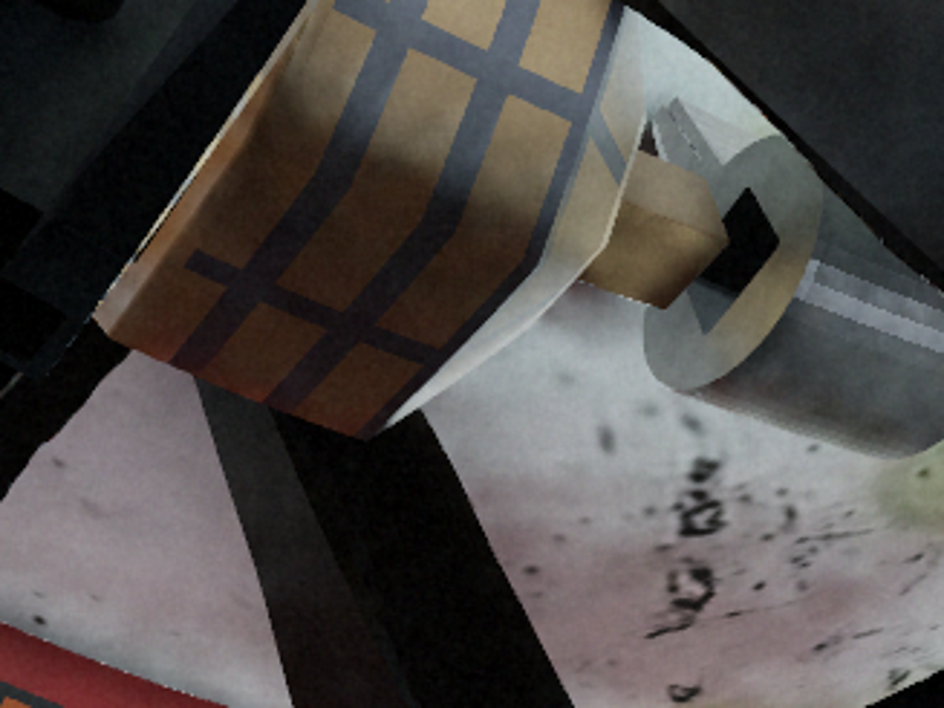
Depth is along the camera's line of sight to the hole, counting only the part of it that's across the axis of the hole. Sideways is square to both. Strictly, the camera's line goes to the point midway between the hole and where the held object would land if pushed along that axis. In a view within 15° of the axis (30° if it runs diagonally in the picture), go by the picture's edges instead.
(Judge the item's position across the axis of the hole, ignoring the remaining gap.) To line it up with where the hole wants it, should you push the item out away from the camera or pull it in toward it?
Pull in

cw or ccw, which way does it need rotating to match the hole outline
ccw

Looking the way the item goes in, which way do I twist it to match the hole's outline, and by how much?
Counterclockwise, 8°

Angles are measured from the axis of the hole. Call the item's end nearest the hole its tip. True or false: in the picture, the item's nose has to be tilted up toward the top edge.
False

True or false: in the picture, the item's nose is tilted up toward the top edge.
True

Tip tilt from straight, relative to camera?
6° away from the camera.
